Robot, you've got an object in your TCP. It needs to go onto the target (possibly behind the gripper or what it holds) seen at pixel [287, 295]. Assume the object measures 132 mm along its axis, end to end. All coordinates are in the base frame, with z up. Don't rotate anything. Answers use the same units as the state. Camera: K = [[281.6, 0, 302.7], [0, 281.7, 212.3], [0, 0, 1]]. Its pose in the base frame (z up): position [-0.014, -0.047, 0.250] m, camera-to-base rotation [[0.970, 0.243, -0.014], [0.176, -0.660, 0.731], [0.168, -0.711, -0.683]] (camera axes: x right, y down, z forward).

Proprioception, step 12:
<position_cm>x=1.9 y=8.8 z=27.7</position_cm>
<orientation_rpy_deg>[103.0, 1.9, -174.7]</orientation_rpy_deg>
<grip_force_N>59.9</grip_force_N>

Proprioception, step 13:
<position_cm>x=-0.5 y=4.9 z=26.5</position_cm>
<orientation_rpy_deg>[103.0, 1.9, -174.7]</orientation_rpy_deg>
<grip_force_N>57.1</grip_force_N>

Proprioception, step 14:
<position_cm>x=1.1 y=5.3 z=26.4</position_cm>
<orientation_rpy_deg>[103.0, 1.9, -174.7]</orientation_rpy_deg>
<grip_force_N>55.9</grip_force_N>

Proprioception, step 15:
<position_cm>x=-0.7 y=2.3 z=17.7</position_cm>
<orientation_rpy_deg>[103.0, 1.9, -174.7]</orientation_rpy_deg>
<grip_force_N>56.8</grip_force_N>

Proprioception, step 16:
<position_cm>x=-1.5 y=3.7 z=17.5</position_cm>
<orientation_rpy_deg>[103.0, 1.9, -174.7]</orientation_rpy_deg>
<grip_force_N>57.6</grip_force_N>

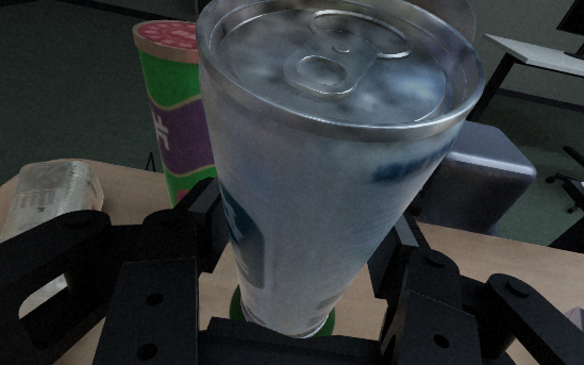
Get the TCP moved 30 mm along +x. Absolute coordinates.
x=1.5 y=3.7 z=17.5
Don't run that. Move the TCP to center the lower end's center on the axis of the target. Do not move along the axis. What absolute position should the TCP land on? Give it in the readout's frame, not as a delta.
x=-1.5 y=3.6 z=17.5
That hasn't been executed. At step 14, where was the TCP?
x=1.1 y=5.3 z=26.4
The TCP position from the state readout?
x=-1.5 y=3.7 z=17.5
